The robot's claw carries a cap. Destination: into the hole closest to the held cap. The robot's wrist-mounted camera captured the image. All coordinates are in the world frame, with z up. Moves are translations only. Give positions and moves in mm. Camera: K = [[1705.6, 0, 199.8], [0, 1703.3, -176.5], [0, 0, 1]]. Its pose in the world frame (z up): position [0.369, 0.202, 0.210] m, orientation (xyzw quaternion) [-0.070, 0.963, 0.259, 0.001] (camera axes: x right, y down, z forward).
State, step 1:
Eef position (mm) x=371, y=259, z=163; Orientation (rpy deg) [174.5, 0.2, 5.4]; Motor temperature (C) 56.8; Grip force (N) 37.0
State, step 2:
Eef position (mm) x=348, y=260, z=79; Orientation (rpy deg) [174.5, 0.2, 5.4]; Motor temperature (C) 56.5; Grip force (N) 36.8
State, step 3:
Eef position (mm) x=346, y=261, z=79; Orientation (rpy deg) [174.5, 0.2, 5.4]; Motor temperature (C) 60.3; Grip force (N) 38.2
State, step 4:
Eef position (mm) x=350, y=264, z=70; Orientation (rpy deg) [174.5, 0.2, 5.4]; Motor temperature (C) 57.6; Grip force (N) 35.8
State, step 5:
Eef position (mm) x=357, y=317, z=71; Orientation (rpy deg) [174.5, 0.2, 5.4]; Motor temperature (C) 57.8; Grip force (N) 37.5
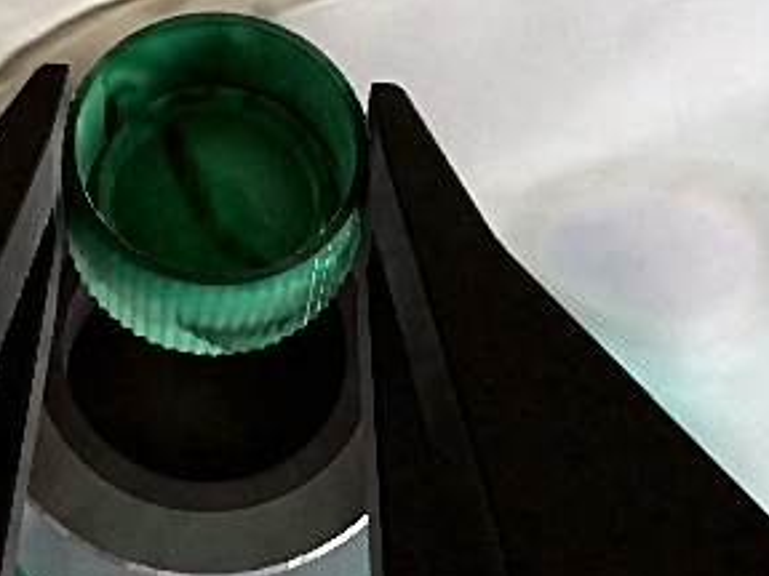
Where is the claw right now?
x=357, y=317, z=71
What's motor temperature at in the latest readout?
57.8 C
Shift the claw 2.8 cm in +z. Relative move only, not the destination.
x=0, y=0, z=28
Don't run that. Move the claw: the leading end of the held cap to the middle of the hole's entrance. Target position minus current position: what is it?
x=-2, y=23, z=-4
